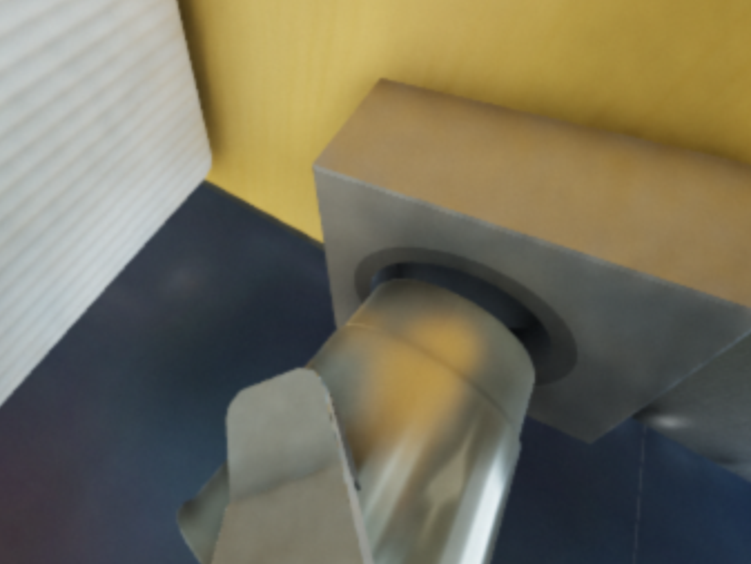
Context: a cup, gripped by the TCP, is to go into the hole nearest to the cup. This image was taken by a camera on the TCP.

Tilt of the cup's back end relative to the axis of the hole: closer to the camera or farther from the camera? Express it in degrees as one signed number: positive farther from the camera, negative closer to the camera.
+2

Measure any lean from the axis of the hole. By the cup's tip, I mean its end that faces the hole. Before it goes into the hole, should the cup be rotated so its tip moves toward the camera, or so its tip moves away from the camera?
It should be rotated so its tip moves away from the camera.
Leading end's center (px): (449, 332)
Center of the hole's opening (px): (453, 322)
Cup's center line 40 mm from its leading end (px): (376, 469)
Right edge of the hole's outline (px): (547, 363)
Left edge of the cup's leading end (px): (377, 292)
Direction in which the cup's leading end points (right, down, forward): [0.56, -0.67, 0.49]
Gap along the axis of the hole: 3.5 mm
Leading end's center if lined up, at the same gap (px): (449, 332)
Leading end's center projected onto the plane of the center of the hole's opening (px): (453, 322)
